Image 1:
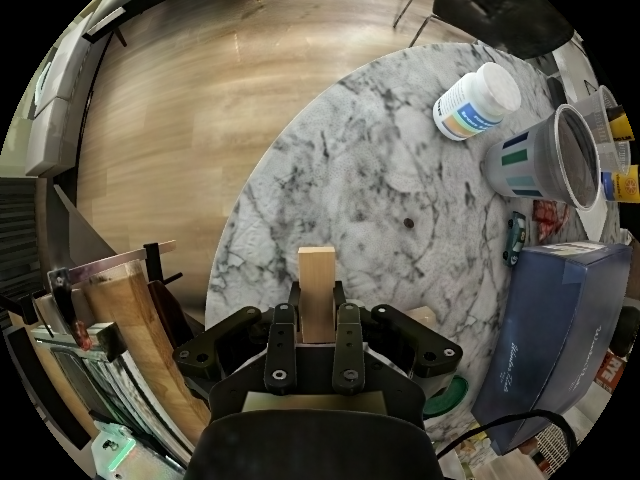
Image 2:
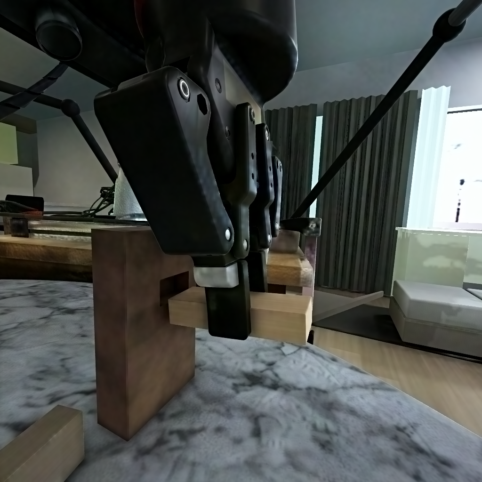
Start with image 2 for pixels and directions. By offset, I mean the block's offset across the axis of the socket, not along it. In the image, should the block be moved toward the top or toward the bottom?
Top
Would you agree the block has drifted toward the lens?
No
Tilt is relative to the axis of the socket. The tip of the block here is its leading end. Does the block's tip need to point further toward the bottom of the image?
No
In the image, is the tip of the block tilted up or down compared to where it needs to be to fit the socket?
down
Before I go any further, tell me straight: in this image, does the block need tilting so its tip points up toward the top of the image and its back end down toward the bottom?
Yes
